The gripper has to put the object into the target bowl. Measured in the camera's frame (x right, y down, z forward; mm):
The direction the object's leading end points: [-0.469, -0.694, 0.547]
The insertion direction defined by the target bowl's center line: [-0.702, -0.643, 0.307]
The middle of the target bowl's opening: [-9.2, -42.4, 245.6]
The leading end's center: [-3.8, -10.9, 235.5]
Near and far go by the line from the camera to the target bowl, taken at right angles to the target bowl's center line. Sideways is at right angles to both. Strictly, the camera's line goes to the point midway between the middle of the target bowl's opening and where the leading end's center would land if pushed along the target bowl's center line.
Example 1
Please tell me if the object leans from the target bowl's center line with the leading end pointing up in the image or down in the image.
Up
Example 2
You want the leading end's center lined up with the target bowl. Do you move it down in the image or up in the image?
Up
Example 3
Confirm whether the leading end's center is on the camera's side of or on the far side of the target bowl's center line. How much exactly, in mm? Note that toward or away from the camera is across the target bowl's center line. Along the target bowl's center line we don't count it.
Camera's side, 3 mm
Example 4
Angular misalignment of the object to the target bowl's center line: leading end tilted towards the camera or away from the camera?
Away
